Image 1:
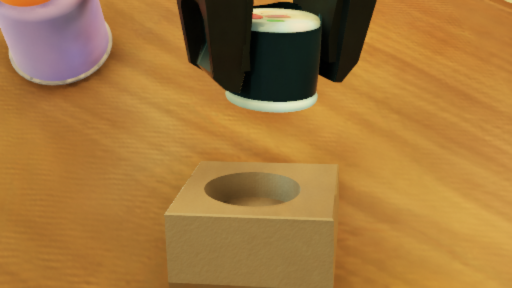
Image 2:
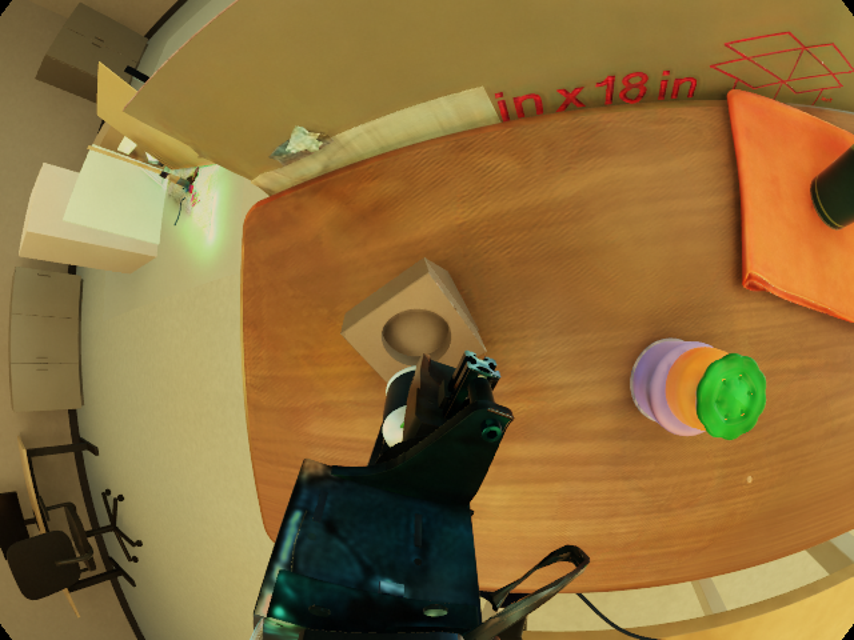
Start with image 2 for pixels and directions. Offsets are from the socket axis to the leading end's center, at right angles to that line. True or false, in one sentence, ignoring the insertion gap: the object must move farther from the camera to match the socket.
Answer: False, it must not move farther from the camera.

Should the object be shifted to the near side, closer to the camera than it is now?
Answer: Yes

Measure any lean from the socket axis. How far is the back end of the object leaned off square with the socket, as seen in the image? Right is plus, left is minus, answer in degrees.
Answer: -3°

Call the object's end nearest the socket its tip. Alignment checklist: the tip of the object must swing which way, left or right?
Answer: left

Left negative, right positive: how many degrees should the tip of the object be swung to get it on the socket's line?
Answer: -3°

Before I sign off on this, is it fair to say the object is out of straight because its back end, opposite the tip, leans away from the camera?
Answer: No
